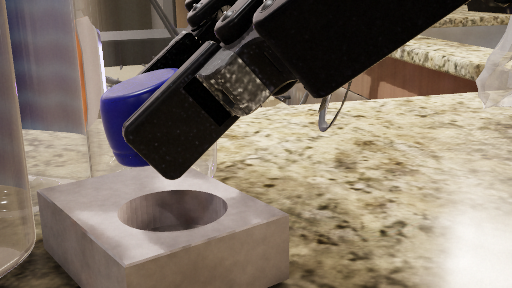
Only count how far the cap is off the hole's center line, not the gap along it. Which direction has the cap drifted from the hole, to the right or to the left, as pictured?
It has drifted to the left.
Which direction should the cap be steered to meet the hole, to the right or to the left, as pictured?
It should be steered to the right.
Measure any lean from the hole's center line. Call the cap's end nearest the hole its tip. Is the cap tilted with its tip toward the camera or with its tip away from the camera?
It's tilted 3° with its tip away from the camera.
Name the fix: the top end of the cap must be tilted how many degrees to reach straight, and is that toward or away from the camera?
3 degrees away from the camera
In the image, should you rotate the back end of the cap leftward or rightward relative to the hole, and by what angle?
Rightward, 16°
